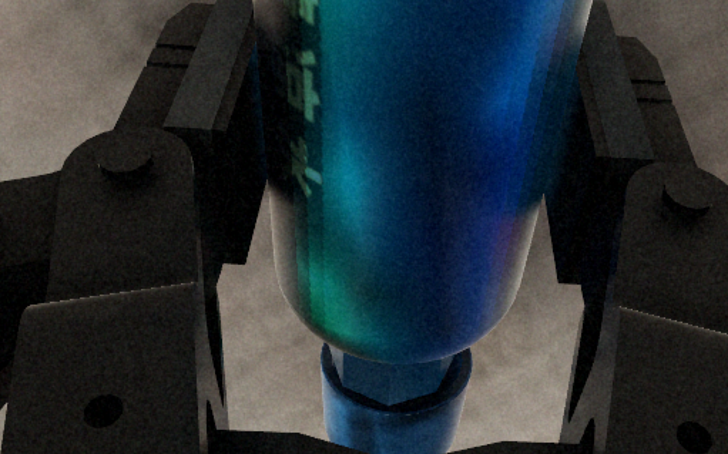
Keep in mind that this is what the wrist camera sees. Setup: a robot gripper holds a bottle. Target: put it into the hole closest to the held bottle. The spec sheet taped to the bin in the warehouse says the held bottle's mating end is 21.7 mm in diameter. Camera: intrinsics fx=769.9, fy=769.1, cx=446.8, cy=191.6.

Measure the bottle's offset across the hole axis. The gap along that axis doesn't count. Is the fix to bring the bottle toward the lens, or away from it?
Away from the lens, 2 mm.

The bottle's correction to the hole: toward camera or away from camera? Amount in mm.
Away from camera, 2 mm.

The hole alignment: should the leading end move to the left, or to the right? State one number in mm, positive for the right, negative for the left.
+1

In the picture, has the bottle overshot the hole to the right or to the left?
It has overshot to the left.

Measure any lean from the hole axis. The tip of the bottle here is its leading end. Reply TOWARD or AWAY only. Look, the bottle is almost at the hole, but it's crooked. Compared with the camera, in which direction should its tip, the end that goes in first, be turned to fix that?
TOWARD

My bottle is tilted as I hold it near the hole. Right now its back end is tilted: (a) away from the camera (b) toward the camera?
b

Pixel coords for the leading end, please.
(392, 350)

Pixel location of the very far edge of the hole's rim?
(400, 310)

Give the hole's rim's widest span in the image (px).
130

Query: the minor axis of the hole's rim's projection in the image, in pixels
94

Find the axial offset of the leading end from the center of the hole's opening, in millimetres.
3

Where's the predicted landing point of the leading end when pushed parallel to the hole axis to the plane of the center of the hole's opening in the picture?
(391, 363)
